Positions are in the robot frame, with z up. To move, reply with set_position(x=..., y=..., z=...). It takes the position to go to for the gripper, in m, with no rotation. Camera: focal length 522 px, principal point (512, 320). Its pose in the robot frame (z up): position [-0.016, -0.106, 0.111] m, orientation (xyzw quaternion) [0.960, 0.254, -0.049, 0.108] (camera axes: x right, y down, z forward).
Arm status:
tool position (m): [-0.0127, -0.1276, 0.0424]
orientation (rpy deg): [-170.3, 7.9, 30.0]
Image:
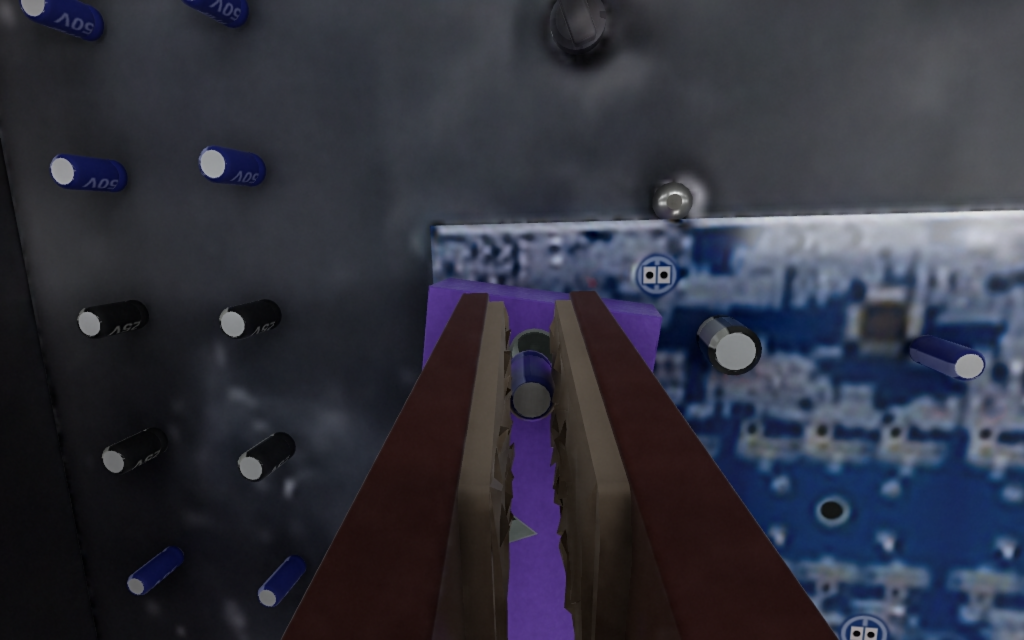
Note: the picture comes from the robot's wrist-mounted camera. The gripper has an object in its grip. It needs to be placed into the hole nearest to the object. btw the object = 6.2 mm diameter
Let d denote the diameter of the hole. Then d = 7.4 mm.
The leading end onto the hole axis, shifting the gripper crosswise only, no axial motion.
set_position(x=-0.0128, y=-0.1276, z=0.0424)
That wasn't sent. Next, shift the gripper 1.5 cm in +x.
set_position(x=0.0023, y=-0.1276, z=0.0424)
